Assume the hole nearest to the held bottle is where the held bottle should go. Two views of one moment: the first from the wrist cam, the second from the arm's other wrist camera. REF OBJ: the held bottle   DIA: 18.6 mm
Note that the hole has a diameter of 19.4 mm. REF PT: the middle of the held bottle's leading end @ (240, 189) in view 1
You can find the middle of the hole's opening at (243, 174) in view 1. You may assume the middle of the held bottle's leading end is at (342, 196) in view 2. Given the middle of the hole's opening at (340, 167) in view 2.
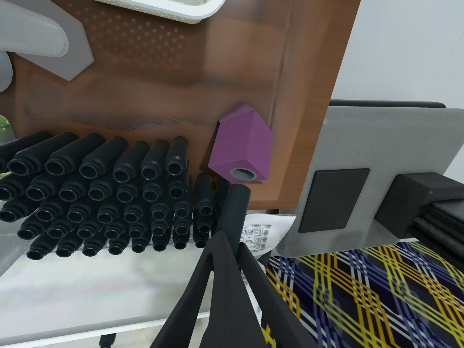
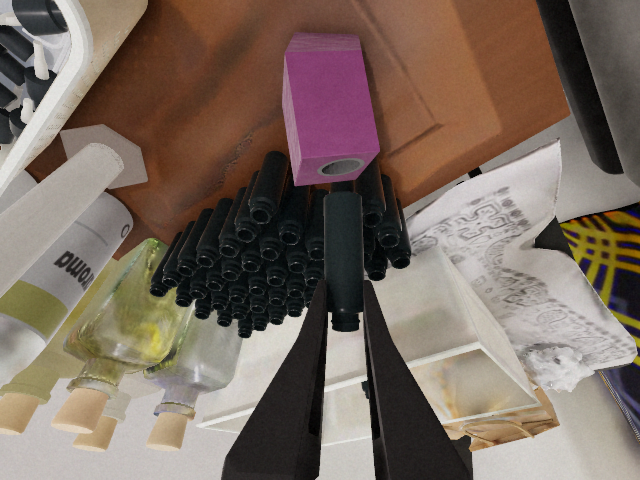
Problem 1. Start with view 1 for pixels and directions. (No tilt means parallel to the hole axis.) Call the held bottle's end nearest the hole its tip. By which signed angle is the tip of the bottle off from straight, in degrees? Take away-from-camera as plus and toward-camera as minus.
+8°
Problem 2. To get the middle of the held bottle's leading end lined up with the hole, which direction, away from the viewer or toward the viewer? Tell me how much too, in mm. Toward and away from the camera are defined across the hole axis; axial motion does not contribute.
2.7 mm away
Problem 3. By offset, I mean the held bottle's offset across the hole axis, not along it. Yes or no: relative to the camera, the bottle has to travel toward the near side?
No
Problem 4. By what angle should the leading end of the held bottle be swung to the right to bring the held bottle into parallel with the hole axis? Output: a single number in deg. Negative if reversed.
-4
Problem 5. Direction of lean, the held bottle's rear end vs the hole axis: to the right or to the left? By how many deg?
4° left
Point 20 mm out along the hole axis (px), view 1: (239, 195)
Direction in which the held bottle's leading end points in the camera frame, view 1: [0.26, -0.80, 0.54]
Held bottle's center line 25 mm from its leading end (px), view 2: (343, 246)
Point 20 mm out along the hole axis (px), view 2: (347, 206)
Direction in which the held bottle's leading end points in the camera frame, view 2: [-0.01, -0.99, 0.15]
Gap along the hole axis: 15.2 mm
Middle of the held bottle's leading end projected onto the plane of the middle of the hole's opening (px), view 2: (337, 166)
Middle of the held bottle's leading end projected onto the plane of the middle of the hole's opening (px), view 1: (243, 173)
